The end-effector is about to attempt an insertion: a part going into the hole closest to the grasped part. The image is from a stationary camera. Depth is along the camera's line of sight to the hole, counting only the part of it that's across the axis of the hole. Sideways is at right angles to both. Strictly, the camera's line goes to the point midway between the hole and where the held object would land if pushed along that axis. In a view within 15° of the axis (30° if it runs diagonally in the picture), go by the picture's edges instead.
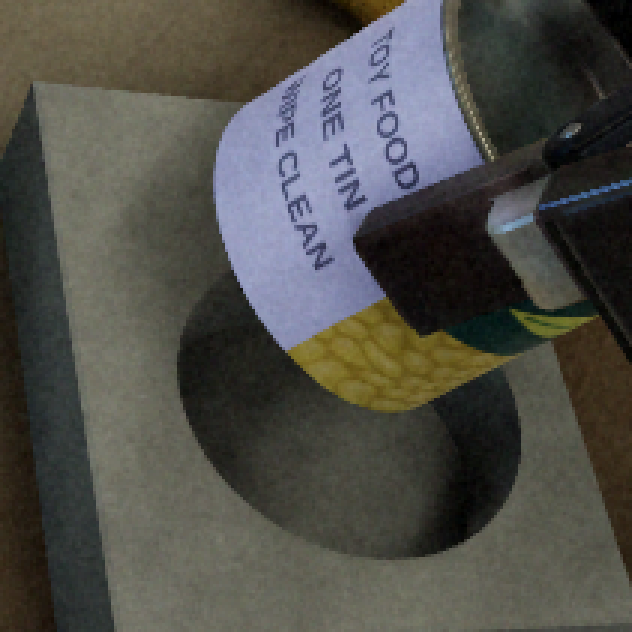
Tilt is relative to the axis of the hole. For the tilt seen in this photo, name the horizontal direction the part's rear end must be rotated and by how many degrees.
Left, 23.4°

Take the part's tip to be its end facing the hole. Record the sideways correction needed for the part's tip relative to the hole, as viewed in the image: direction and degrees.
Right, 23.4°

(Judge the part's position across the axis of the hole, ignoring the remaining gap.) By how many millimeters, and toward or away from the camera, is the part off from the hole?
14 mm away from the camera.

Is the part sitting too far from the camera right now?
Yes

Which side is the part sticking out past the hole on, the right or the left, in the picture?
left
